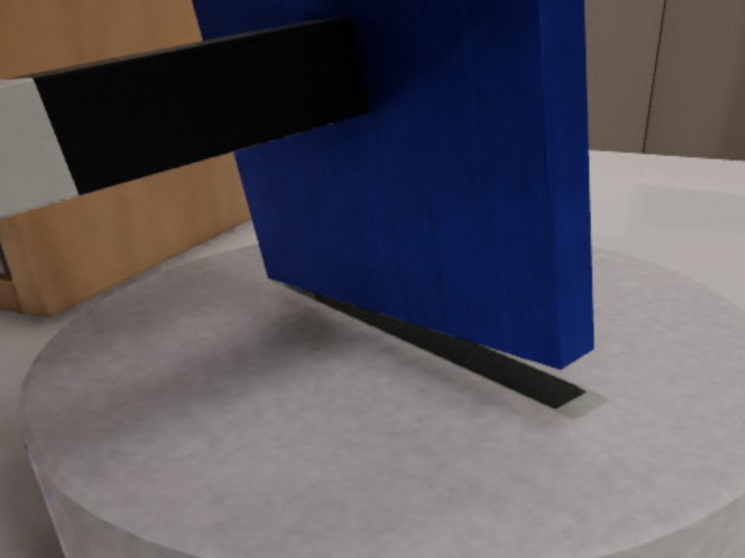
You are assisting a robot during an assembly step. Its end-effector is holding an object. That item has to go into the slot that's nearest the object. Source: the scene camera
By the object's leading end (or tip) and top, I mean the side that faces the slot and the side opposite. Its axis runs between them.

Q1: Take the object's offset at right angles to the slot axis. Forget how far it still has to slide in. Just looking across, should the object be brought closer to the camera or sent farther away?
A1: farther away

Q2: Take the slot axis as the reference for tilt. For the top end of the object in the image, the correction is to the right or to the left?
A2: right

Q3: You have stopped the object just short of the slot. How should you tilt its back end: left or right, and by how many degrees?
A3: Right, 8°

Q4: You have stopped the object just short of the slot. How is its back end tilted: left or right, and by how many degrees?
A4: Left, 8°

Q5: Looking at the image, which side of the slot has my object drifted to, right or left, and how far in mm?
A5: Left, 2.2 mm
